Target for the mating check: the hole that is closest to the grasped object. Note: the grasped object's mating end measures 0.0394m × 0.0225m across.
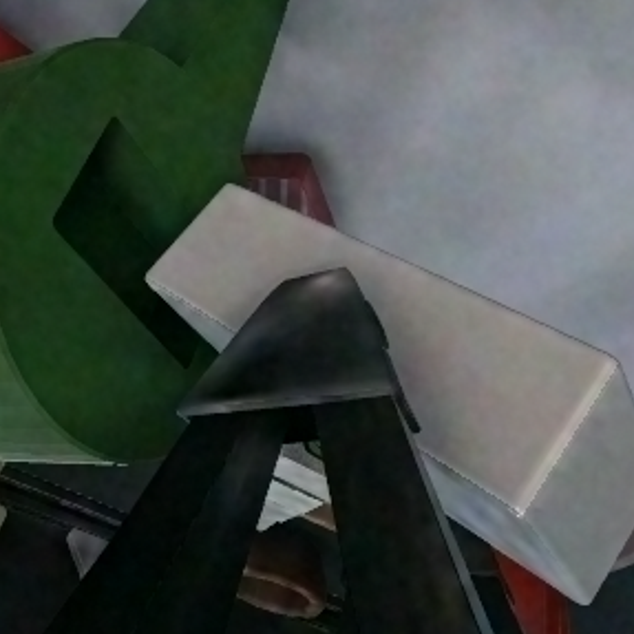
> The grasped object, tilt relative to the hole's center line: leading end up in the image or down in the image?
up
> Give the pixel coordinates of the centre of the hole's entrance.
x=151, y=246
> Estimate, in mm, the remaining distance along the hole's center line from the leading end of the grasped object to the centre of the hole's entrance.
12.3 mm
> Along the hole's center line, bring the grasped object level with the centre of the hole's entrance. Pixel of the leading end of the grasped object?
x=182, y=289
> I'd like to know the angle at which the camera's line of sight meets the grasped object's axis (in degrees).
45.8 deg
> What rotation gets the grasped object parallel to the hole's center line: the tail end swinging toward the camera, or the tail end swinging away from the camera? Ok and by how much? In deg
away, 17.1 deg
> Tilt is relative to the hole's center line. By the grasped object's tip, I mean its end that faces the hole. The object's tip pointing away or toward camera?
away
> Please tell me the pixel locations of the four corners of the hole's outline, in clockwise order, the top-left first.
x=113, y=112, x=229, y=264, x=187, y=372, x=49, y=223
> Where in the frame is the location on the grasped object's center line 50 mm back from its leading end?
x=445, y=405
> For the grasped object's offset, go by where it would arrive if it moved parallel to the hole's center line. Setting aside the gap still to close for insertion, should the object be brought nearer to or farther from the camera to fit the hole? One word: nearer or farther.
nearer
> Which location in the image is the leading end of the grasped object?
x=235, y=285
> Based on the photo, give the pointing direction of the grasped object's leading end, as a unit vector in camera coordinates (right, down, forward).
[-0.68, -0.30, 0.67]
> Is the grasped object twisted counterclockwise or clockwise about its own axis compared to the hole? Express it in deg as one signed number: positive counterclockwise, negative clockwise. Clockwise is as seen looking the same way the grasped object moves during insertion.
+5.3
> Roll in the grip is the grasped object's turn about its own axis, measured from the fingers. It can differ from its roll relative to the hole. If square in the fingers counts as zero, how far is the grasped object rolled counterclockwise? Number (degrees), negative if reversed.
+6.2
